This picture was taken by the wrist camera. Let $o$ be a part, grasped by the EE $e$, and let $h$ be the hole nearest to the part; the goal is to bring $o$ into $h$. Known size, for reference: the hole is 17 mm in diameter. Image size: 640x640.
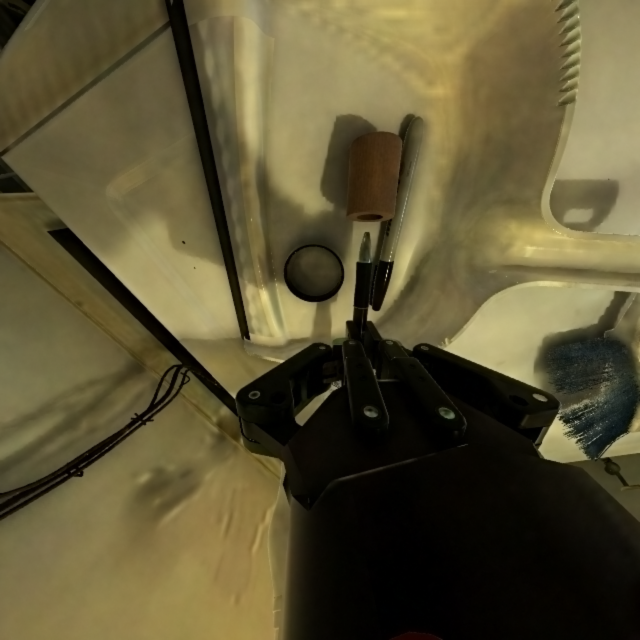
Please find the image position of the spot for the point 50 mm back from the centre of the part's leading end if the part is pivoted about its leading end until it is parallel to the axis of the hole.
[361, 306]
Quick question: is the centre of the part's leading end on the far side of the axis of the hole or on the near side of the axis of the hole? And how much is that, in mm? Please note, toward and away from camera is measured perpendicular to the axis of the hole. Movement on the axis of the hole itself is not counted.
Unclear from this view: probably between 9.0 mm to the near side and 4.0 mm to the far side. I'd look again from closer, or from another side.
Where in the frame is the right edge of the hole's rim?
[383, 217]
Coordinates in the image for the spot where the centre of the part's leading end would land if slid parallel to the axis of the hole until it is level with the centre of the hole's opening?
[368, 216]
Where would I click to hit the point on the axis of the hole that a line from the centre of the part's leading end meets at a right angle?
[368, 232]
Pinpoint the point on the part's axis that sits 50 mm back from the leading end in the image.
[361, 304]
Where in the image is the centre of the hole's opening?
[369, 217]
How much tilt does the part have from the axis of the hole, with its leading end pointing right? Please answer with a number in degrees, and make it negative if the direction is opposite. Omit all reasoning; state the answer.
0
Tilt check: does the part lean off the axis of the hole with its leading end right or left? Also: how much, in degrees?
0 degrees
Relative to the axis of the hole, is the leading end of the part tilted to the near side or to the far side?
Near side
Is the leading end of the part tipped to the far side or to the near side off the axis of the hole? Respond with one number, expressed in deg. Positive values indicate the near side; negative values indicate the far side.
+8
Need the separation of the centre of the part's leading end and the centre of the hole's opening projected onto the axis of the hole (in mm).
9.2 mm
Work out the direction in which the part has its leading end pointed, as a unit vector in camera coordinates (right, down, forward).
[0.00, -0.93, -0.37]
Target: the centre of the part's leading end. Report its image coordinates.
[367, 231]
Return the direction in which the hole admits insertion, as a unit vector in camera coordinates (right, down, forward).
[0.03, -0.97, -0.25]
